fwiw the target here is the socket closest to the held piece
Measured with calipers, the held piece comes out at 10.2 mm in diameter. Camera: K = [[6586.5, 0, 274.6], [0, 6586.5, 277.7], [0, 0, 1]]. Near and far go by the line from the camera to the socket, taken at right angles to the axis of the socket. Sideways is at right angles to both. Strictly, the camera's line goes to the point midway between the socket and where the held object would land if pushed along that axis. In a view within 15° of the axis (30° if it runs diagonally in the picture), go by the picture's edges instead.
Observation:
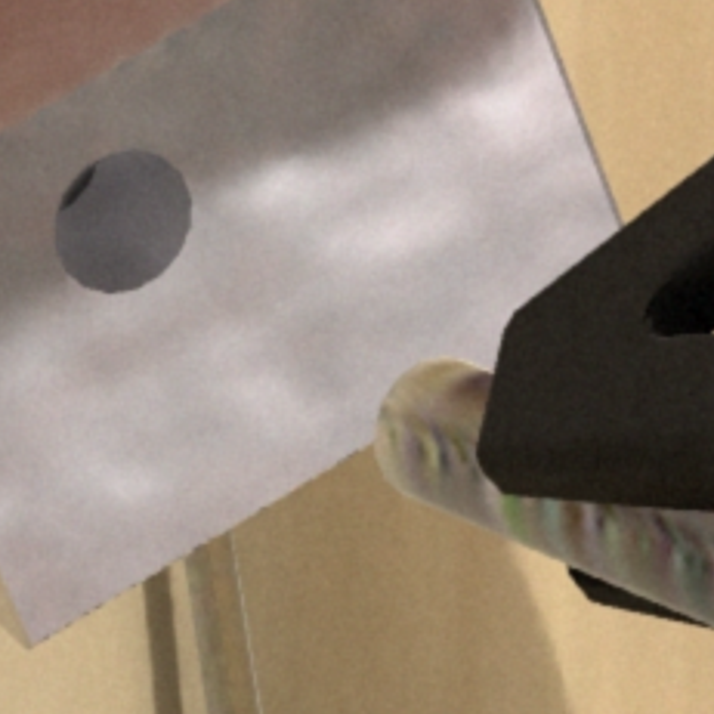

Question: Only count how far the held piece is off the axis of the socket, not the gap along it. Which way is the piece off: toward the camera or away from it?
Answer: Away from the camera, 3.7 mm.

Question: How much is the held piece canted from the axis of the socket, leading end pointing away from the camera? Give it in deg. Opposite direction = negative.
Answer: -3

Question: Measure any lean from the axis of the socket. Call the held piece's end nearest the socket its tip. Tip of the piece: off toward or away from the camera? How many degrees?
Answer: Toward, 3°

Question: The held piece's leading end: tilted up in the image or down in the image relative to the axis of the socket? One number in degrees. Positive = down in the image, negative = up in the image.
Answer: 9

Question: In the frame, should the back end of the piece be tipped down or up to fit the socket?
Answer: down
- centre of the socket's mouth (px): (123, 221)
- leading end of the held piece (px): (421, 422)
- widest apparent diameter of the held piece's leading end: 144 px
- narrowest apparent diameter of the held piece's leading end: 112 px
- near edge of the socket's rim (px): (71, 182)
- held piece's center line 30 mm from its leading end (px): (682, 529)
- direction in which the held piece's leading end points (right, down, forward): [-0.56, -0.22, 0.80]
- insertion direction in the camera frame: [-0.44, -0.33, 0.84]
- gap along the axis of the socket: 41.6 mm
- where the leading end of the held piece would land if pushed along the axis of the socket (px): (169, 229)
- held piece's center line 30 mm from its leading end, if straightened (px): (627, 580)
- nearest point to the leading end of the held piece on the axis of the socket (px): (372, 415)
